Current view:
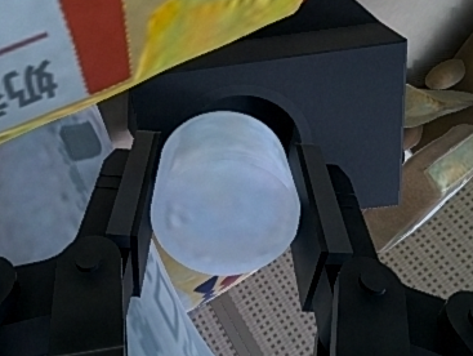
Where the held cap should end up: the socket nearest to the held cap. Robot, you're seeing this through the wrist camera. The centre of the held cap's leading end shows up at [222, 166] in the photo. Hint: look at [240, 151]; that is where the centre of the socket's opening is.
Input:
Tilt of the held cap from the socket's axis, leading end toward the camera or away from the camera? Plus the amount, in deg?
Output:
Toward, 0.2°
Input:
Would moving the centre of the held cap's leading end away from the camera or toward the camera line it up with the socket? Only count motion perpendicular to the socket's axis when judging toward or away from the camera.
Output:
Away
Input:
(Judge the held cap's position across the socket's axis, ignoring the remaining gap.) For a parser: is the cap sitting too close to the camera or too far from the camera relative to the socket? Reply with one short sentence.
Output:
It is too close to the camera.
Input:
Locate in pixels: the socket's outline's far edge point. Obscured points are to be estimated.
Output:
[245, 201]
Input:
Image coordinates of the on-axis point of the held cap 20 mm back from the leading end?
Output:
[224, 208]
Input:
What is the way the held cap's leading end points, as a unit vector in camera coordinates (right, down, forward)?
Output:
[0.01, -0.40, 0.92]
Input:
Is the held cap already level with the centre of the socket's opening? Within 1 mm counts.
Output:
No
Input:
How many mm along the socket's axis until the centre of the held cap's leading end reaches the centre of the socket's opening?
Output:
9 mm
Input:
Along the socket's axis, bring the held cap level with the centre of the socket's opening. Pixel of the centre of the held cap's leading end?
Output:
[221, 151]
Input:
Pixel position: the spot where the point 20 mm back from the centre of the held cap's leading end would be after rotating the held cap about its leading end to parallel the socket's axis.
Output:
[225, 208]
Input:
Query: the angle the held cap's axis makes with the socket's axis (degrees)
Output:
0.2°
